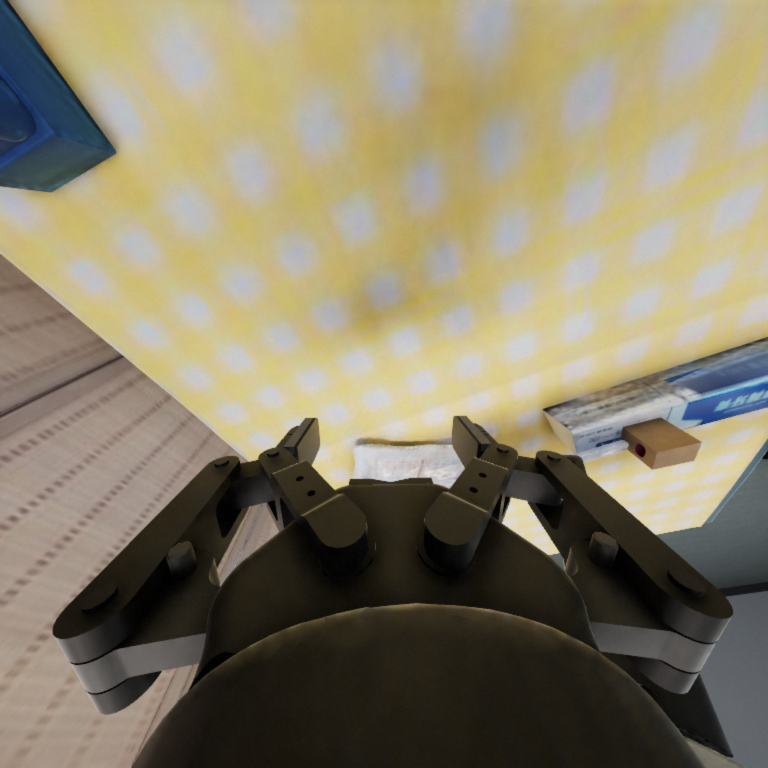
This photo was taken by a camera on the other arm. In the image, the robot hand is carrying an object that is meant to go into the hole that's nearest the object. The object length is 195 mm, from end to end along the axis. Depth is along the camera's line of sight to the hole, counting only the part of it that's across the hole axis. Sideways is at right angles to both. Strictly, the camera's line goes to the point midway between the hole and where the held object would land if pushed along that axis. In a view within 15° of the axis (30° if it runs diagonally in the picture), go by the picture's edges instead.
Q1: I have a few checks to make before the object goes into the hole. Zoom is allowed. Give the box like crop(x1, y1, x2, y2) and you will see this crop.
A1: crop(550, 400, 650, 500)
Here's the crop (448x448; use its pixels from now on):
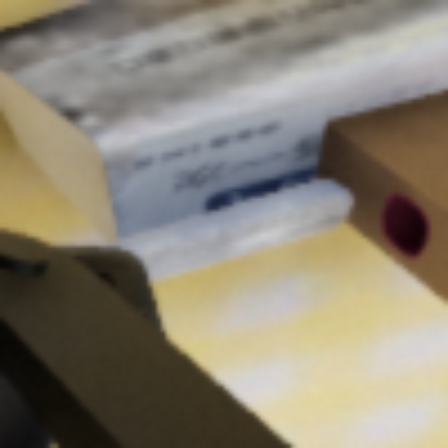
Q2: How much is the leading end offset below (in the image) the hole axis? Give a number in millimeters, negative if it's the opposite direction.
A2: -9
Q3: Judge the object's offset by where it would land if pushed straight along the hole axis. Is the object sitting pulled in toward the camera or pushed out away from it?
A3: Pushed out away from the camera, 7 mm.
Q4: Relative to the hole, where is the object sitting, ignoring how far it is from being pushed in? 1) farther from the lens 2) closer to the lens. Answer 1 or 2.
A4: 1
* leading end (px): (347, 197)
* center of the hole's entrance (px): (404, 225)
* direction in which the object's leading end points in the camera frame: [0.93, -0.33, -0.13]
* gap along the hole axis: 3 mm
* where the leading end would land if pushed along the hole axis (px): (359, 194)
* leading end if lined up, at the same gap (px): (392, 228)
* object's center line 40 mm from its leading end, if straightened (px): (168, 240)
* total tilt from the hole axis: 3°
